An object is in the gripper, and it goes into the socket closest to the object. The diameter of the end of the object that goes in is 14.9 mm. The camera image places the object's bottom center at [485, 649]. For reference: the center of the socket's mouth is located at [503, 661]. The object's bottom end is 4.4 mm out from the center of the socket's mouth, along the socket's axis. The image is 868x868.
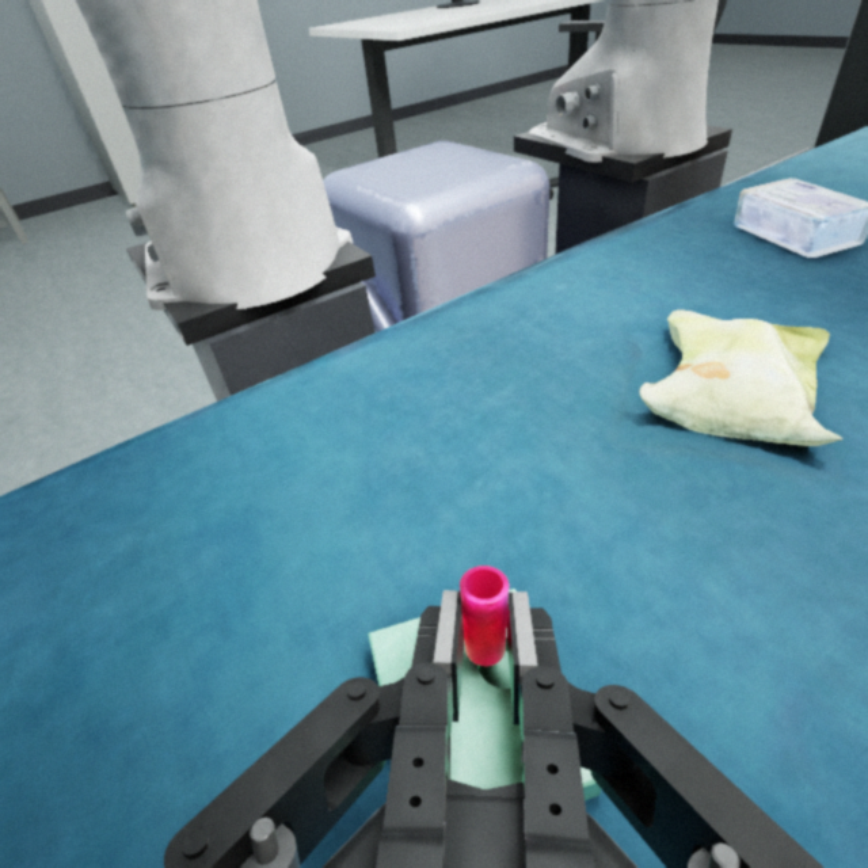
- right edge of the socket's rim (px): [530, 661]
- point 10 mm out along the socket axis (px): [503, 647]
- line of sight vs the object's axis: 34.3 degrees
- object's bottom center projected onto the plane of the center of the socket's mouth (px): [485, 655]

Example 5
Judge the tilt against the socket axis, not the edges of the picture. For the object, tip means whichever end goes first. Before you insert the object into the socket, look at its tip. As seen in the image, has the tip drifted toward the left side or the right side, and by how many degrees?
The left side, 1.6 degrees

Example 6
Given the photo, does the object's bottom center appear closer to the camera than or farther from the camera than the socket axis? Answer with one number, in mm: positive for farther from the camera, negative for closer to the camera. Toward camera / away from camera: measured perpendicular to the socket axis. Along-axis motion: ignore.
+3

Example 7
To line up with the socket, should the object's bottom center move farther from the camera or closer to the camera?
closer

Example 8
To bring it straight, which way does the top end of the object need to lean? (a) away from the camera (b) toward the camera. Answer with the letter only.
b

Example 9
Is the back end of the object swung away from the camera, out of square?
Yes
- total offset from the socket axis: 7 mm
